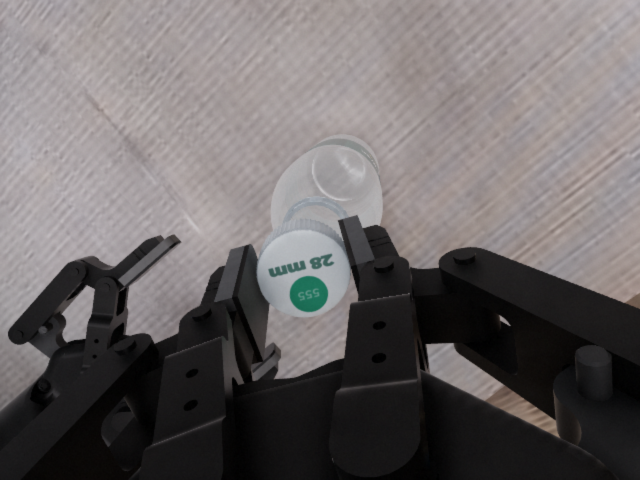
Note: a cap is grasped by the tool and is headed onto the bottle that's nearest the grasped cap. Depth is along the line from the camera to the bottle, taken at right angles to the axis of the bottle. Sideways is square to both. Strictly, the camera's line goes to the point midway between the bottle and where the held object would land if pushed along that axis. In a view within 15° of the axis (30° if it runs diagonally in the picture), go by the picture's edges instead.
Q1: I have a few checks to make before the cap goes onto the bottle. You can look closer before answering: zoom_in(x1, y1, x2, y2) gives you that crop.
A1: zoom_in(230, 170, 400, 340)
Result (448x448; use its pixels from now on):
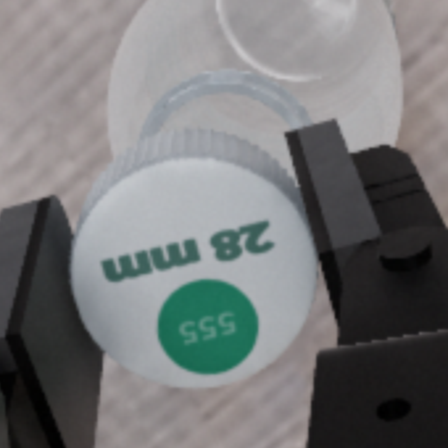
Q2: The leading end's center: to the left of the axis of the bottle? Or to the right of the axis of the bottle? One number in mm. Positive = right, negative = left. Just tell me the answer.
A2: 0.4
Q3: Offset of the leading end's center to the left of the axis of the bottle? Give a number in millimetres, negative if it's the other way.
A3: -0.4
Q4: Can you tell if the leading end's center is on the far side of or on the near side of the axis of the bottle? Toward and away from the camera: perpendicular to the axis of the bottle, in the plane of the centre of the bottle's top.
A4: near side
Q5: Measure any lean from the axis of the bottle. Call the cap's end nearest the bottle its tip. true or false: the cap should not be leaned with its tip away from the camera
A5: true
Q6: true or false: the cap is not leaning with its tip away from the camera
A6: false
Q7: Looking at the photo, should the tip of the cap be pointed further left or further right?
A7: It should be pointed further right.
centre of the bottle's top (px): [217, 189]
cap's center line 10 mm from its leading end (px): [193, 266]
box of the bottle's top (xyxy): [136, 108, 299, 268]
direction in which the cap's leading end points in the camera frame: [-0.01, -0.24, 0.97]
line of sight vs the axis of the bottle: 16°
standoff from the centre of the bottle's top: 34.2 mm
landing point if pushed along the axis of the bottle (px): [225, 179]
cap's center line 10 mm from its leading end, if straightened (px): [184, 266]
